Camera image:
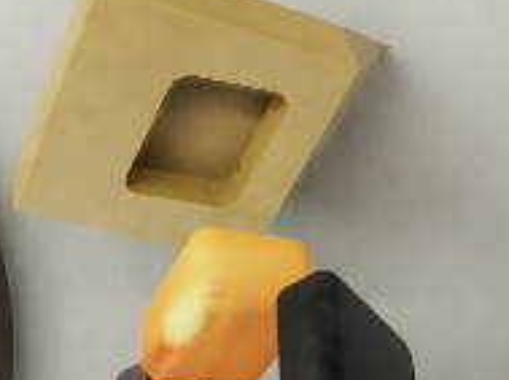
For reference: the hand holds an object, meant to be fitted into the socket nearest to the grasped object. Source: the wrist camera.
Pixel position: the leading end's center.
[220, 276]
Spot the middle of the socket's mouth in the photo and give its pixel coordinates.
[205, 144]
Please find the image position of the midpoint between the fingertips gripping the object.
[266, 362]
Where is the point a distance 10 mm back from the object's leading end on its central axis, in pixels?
[226, 334]
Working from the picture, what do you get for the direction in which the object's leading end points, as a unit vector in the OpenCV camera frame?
[-0.01, -0.75, 0.67]
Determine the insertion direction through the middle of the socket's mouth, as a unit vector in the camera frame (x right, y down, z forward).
[-0.01, -0.69, 0.72]
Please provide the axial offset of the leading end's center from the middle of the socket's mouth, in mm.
32.6
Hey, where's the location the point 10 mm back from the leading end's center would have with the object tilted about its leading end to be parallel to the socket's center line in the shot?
[227, 330]
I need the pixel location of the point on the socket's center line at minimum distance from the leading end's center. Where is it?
[224, 287]
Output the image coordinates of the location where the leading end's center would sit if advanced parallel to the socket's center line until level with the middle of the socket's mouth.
[201, 133]
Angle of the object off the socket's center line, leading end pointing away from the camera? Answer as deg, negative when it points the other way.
-4.7
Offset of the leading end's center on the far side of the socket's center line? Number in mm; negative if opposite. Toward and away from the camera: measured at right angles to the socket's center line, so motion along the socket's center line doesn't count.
-2.3
